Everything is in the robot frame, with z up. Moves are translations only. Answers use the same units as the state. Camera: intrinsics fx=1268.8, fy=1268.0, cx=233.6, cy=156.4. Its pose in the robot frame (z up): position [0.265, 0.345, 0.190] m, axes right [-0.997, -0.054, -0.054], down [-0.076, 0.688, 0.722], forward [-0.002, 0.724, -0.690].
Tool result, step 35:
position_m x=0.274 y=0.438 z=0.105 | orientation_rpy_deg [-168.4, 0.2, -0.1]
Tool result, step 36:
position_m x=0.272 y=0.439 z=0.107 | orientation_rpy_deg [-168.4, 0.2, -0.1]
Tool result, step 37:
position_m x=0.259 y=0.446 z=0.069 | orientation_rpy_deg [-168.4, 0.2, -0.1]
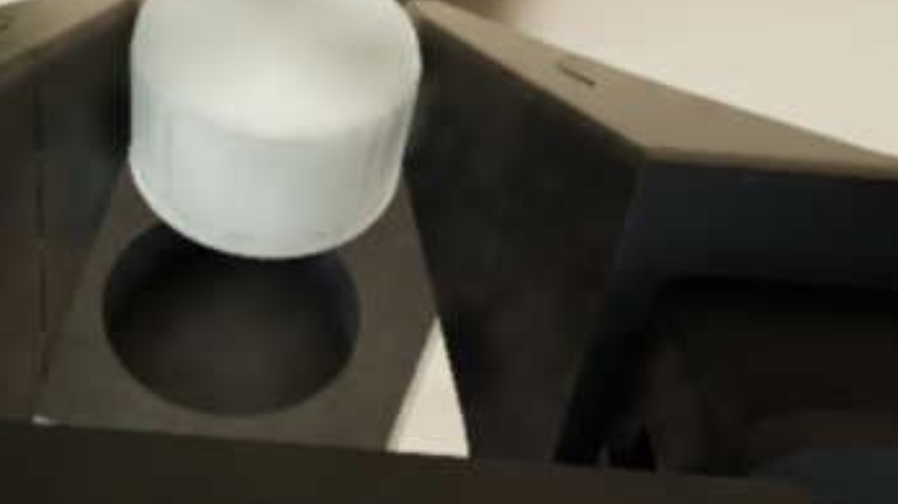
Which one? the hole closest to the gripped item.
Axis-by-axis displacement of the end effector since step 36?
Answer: x=-0.013 y=0.007 z=-0.038
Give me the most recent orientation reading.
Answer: [-168.4, 0.2, -0.1]
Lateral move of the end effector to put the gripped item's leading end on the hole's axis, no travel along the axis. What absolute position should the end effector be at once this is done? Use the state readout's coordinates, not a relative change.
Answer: x=0.261 y=0.446 z=0.067
